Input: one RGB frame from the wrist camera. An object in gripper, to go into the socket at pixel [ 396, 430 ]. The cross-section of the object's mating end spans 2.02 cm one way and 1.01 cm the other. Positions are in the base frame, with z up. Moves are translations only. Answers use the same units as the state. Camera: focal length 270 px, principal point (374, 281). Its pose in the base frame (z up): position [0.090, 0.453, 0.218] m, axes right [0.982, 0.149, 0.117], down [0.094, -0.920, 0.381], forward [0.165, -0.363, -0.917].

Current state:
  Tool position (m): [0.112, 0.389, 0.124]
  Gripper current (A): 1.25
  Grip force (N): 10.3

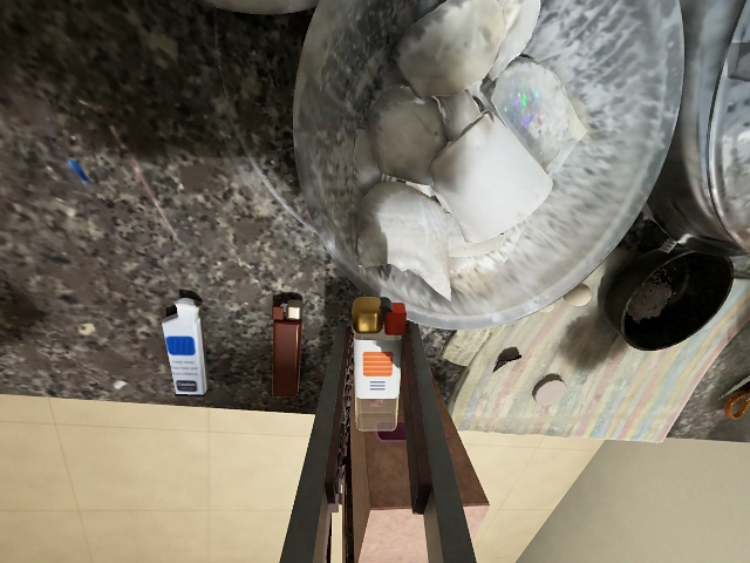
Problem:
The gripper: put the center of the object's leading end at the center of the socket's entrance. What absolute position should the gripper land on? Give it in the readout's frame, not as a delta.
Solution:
[0.127, 0.374, 0.115]
